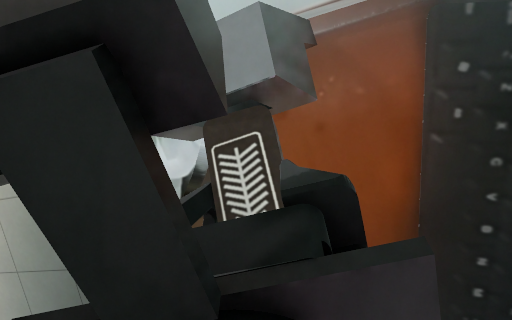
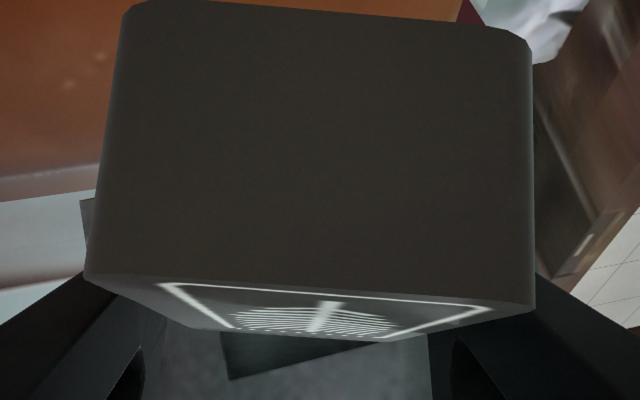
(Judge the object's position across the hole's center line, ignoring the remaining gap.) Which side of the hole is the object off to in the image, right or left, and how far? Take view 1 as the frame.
Right, 4.3 mm
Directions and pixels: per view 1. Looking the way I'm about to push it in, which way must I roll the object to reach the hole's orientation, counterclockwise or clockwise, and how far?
Counterclockwise, 18°.
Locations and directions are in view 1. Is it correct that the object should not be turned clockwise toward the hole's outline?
Yes
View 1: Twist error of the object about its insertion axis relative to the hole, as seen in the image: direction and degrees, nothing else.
clockwise 18°
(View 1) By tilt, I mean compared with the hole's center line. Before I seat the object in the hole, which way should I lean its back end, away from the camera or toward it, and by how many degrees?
Away from the camera, by 7 degrees.
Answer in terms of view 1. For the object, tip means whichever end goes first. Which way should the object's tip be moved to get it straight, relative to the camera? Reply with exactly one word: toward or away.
toward
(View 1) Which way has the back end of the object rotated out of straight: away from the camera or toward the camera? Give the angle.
Toward the camera, 7°
